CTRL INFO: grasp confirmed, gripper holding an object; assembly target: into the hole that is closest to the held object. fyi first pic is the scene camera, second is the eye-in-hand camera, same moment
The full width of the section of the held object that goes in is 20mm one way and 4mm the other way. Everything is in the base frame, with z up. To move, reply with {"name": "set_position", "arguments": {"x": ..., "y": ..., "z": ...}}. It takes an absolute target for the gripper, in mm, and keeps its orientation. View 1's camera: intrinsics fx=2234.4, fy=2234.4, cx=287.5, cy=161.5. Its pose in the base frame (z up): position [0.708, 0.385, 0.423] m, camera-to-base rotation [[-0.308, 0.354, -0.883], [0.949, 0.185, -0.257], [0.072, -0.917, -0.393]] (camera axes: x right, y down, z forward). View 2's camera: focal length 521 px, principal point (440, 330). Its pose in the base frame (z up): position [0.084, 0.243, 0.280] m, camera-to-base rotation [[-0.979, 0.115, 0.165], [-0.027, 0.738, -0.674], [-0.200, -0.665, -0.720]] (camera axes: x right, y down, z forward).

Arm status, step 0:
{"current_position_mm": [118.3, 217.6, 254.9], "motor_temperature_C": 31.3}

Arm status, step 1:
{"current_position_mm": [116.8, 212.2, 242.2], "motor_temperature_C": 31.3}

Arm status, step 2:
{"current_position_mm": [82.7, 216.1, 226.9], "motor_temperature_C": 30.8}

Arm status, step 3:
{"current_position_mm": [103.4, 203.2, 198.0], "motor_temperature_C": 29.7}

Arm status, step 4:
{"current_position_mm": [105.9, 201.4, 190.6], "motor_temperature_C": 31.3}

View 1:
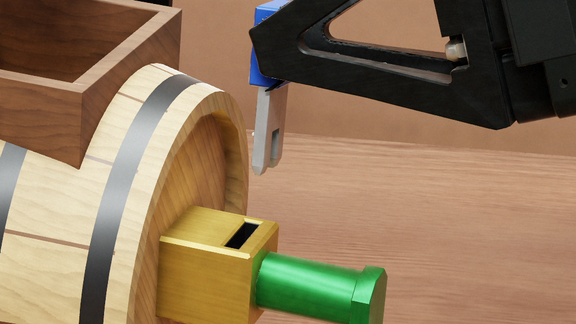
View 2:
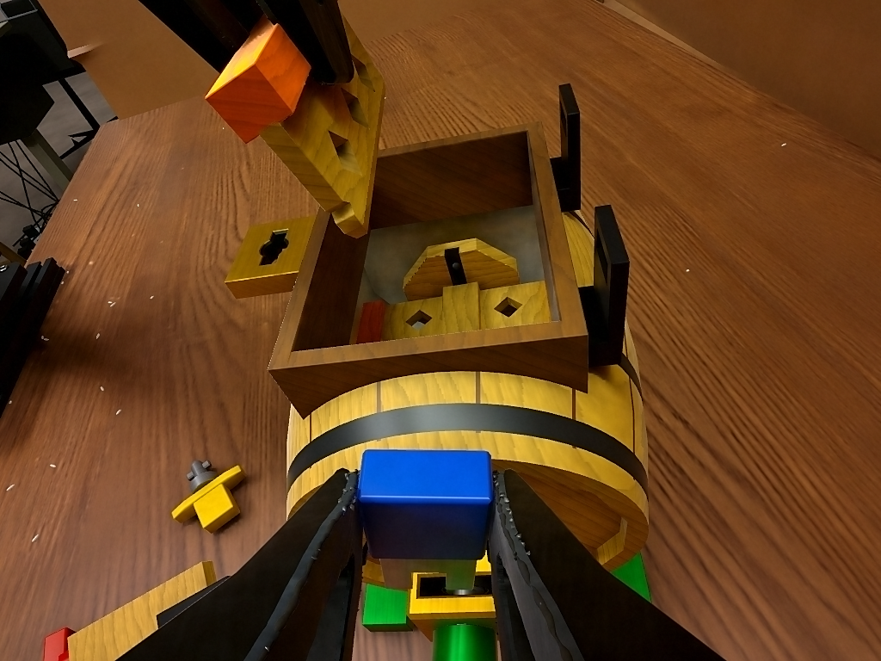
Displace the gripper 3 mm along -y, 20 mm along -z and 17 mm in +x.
{"name": "set_position", "arguments": {"x": 122.9, "y": 198.4, "z": 170.6}}
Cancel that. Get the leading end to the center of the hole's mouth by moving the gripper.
{"name": "set_position", "arguments": {"x": 103.8, "y": 194.6, "z": 167.1}}
